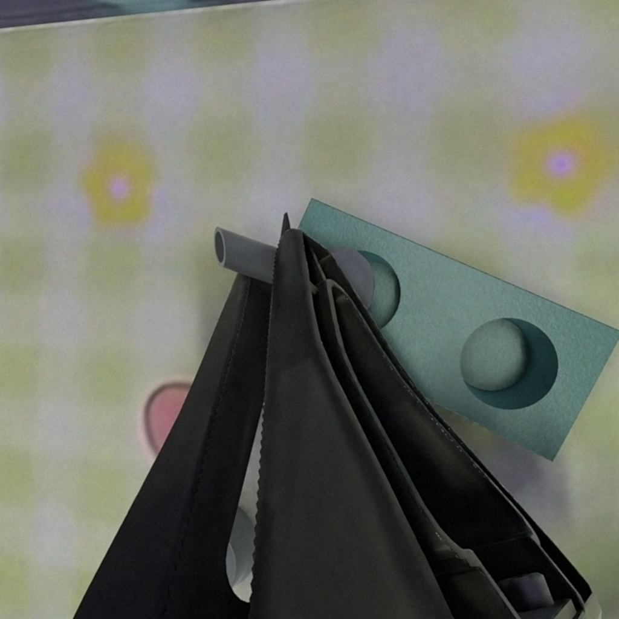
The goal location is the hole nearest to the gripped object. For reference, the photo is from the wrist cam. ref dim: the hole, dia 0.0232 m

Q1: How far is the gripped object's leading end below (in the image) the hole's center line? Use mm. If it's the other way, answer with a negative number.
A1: -1
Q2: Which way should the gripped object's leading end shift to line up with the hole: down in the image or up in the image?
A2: down
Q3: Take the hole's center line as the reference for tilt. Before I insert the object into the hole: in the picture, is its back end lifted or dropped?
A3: Lifted
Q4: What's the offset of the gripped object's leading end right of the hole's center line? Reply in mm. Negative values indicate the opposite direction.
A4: -4
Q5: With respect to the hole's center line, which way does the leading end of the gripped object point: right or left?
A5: right
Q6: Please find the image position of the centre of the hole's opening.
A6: (357, 293)
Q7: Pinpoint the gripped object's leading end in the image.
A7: (337, 286)
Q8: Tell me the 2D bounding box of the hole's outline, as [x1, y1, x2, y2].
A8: [315, 250, 400, 335]
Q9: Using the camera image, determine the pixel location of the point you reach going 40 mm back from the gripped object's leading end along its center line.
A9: (240, 254)
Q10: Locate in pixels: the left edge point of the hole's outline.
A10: (315, 293)
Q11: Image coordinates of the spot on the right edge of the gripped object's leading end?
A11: (375, 284)
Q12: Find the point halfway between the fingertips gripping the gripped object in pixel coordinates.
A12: (282, 261)
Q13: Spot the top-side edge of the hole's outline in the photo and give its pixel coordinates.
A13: (357, 250)
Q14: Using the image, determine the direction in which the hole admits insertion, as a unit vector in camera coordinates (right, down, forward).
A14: [0.23, 0.00, 0.97]
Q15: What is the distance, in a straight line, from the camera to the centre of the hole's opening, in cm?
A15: 12.5 cm
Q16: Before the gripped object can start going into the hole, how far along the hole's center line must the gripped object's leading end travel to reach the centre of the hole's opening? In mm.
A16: Can't tell exactly from nearly end-on: probably 7 to 20 mm. A side view would help.
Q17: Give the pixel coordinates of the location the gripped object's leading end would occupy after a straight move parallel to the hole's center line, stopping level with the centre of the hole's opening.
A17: (342, 288)
